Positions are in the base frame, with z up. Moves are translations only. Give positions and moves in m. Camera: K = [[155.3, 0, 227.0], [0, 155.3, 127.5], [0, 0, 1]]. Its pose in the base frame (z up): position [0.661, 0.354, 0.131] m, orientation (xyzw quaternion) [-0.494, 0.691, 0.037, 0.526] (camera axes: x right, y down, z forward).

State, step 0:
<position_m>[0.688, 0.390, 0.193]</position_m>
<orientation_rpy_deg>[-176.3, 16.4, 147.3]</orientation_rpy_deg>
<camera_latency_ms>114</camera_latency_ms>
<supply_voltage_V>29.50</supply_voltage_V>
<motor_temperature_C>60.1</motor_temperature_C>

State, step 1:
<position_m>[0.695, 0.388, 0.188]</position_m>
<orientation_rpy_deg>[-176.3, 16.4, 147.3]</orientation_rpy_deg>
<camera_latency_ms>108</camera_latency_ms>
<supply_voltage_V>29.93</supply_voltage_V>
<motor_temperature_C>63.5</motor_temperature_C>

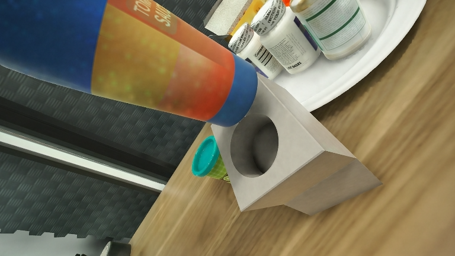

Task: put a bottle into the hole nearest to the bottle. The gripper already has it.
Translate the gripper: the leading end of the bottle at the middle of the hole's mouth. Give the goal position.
[0.681, 0.398, 0.167]
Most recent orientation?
[-176.3, 16.4, 147.3]
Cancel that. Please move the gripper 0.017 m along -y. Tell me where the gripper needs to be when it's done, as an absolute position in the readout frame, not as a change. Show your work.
Now at [0.695, 0.388, 0.188]
Move by [0.000, -0.017, 0.000]
x: 0.695 + 0.000 = 0.695
y: 0.388 - 0.017 = 0.371
z: 0.188 + 0.000 = 0.188
Answer: [0.695, 0.371, 0.188]
